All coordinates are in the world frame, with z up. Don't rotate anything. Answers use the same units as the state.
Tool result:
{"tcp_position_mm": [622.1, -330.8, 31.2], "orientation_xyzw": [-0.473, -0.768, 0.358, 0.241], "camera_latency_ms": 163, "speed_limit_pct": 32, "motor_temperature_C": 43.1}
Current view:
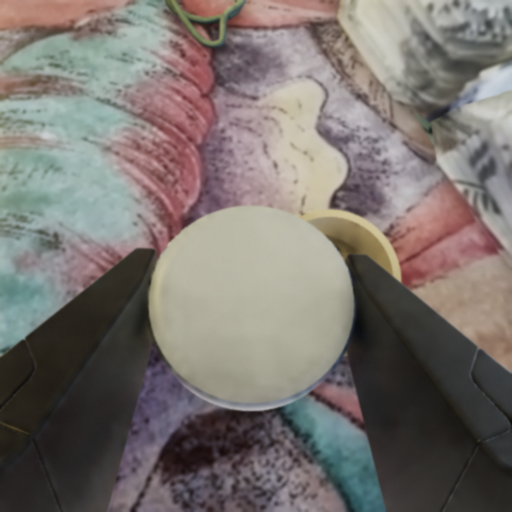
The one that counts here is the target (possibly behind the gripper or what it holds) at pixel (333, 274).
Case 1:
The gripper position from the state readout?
[622.1, -330.8, 31.2]

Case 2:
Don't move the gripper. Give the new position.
[622.1, -330.8, 31.2]
